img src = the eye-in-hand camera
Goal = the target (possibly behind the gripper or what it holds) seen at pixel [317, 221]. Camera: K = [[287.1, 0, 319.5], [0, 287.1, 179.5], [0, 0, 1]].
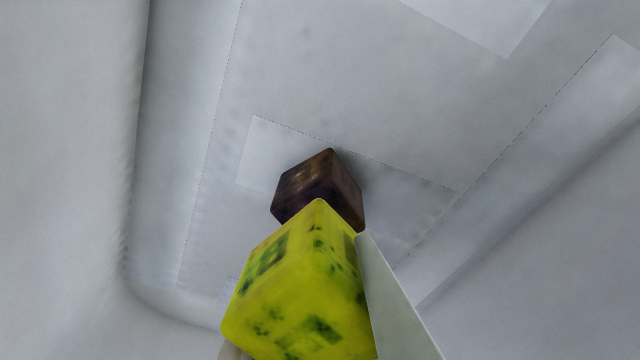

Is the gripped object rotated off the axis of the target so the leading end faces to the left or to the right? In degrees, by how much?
Left, 1 degree
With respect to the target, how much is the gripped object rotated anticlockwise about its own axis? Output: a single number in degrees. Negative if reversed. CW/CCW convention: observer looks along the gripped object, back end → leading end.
10
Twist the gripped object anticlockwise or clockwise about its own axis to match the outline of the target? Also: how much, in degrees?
Clockwise, 10 degrees
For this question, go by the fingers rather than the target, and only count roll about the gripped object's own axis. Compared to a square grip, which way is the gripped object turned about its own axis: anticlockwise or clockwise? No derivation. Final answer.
Anticlockwise
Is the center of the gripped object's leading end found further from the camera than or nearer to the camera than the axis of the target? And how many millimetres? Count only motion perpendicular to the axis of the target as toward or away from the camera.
Nearer, 12.0 mm
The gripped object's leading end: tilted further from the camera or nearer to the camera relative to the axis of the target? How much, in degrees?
Further, 11 degrees
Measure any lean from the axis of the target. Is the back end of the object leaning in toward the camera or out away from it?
toward
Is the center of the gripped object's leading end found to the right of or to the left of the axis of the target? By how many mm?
Right, 0.6 mm
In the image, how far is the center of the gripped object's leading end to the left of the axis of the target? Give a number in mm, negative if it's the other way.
-0.6
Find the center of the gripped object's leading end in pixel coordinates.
[316, 254]
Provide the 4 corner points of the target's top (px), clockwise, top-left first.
[268, 211], [329, 180], [366, 231], [308, 255]
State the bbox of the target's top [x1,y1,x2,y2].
[268, 180, 366, 255]
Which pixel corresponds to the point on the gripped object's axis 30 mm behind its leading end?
[312, 319]
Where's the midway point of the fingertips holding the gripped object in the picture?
[315, 276]
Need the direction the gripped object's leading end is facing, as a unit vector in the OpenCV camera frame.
[0.02, -0.37, 0.93]
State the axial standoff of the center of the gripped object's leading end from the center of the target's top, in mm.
32.3 mm
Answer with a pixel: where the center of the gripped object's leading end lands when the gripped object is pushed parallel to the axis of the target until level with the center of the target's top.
[320, 202]
